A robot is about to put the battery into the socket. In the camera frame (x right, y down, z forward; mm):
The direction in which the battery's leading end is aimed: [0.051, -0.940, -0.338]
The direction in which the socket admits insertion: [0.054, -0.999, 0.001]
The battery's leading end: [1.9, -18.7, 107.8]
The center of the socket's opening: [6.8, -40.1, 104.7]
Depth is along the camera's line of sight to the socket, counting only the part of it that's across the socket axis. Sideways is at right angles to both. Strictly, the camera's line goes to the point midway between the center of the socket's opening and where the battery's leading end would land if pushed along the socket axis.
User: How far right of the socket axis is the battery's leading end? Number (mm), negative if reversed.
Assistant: -3.8
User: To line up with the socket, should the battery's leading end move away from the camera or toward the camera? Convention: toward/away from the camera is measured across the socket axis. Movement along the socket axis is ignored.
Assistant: toward
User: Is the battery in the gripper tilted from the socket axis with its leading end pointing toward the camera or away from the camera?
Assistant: toward
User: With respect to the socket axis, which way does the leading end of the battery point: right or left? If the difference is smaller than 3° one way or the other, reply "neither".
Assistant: neither
